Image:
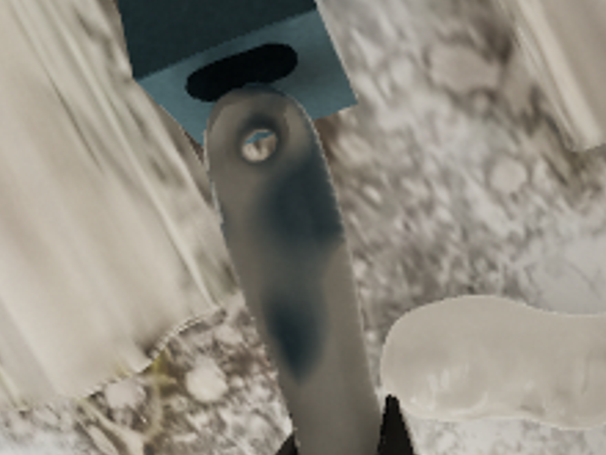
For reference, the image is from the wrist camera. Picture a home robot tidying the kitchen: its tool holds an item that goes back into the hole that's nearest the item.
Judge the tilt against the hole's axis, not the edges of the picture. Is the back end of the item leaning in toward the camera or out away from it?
away

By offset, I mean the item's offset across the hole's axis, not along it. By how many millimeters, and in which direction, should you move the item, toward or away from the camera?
2 mm toward the camera
